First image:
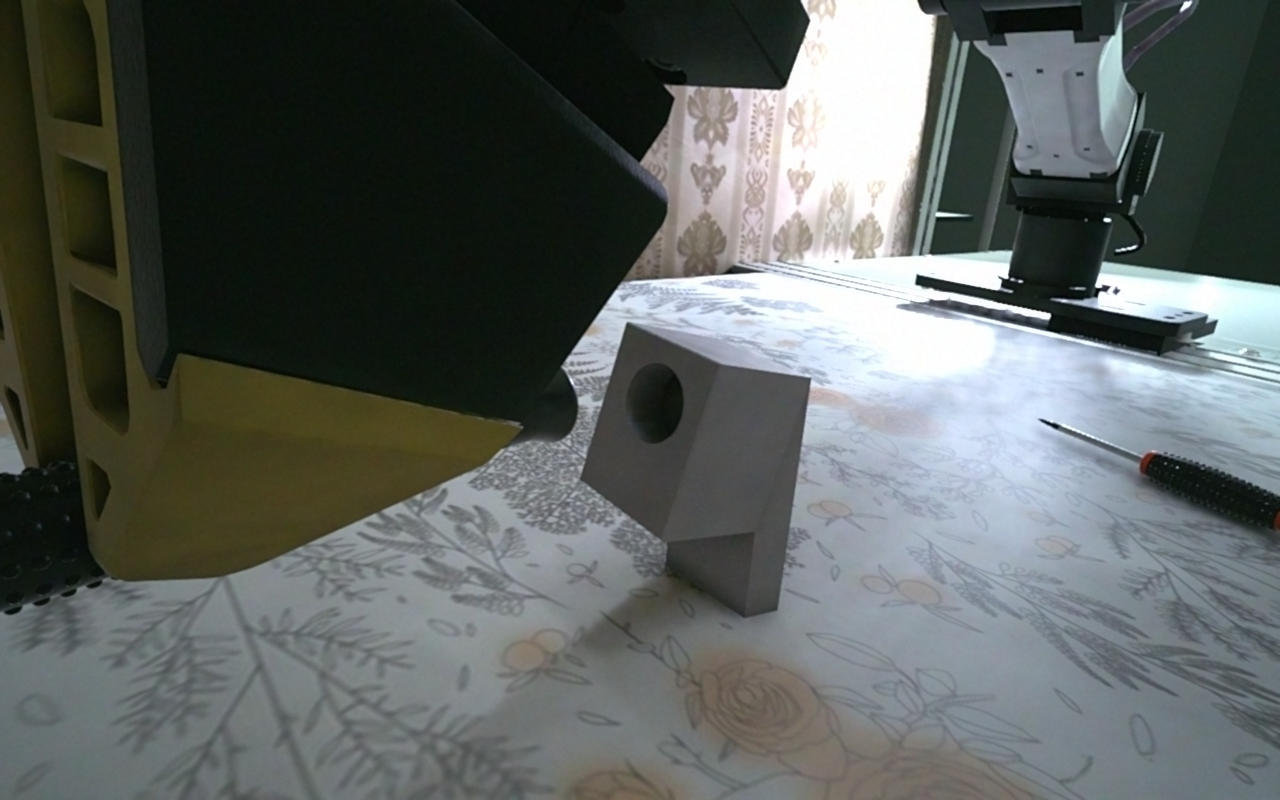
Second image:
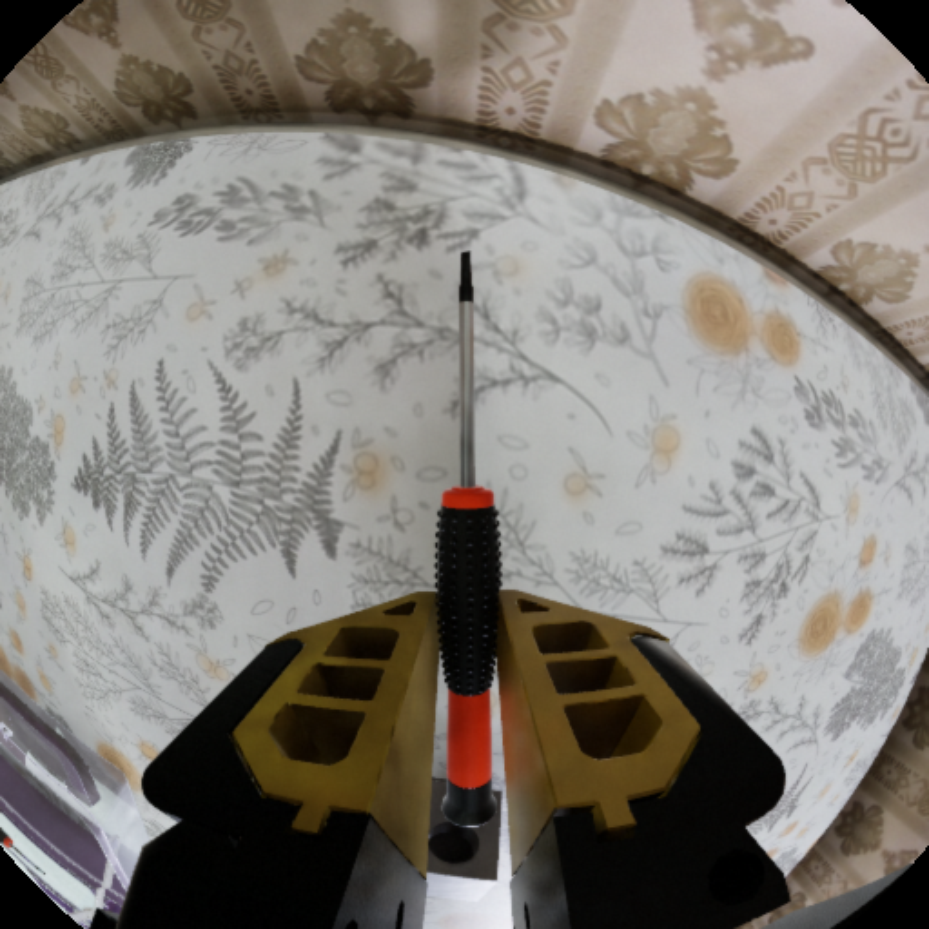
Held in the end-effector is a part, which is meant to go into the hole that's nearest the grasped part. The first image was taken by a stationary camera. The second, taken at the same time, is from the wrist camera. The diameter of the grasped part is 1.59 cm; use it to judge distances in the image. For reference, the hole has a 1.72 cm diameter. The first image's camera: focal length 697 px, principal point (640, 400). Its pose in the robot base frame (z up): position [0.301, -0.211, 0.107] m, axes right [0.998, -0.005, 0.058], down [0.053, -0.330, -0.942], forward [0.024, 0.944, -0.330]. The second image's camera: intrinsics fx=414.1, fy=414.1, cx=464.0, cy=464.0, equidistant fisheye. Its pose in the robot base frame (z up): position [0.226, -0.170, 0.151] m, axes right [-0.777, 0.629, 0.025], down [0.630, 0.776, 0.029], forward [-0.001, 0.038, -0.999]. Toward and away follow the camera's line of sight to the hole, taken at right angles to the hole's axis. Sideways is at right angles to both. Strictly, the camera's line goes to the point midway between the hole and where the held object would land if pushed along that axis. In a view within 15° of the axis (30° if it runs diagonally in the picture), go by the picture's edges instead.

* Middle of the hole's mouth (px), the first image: (653, 403)
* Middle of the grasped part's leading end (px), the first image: (551, 399)
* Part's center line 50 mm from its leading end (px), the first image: (278, 471)
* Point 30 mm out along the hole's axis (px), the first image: (537, 393)
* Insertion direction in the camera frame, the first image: [0.71, 0.06, 0.70]
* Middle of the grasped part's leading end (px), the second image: (469, 809)
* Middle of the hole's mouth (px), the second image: (453, 841)
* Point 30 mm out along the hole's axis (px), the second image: (470, 806)
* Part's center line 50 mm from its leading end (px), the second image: (468, 678)
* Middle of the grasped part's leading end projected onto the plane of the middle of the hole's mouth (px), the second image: (454, 839)
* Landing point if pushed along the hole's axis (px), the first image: (651, 406)

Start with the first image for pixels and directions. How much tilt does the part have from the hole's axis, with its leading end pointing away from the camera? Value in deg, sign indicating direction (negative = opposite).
+7.8

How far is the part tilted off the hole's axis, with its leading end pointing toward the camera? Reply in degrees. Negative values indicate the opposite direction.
-7.8

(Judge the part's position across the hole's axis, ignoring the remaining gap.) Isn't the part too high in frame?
No

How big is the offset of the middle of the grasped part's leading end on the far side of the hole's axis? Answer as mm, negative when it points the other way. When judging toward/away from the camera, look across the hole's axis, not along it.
0

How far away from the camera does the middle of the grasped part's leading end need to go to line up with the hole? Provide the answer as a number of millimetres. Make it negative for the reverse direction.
0

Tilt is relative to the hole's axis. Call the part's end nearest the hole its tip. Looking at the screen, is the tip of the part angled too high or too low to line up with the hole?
Too high

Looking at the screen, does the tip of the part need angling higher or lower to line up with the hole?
Lower

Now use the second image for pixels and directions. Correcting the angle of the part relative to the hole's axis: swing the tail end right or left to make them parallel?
Right

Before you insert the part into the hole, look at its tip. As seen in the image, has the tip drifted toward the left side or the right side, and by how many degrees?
The right side, 14.0 degrees
